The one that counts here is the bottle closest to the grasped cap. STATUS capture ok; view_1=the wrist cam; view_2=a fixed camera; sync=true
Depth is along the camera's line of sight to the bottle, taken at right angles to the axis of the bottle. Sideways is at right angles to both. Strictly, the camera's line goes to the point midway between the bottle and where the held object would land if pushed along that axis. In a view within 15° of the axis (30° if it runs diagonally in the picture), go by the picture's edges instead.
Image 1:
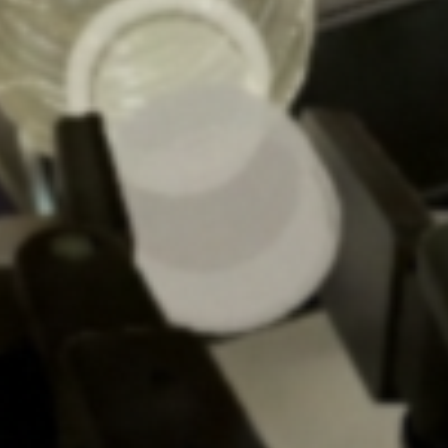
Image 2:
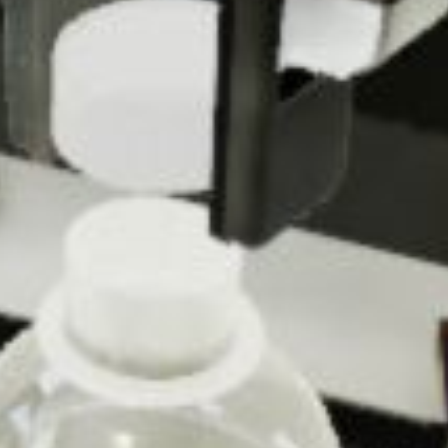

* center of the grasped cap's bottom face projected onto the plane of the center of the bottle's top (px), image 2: (158, 235)
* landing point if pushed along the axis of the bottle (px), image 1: (185, 135)
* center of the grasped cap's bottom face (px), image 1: (205, 186)
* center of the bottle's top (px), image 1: (182, 121)
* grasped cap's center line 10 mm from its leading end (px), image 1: (220, 221)
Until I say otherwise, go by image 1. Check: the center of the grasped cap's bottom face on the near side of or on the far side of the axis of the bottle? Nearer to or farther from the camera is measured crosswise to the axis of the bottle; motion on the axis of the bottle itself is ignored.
far side
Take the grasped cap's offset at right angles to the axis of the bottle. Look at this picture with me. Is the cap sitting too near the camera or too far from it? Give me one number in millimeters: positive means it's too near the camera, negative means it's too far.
-2.2 mm
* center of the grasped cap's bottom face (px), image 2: (162, 132)
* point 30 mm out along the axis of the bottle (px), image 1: (221, 218)
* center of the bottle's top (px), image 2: (151, 244)
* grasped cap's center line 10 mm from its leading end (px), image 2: (164, 66)
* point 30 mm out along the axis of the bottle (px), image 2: (158, 51)
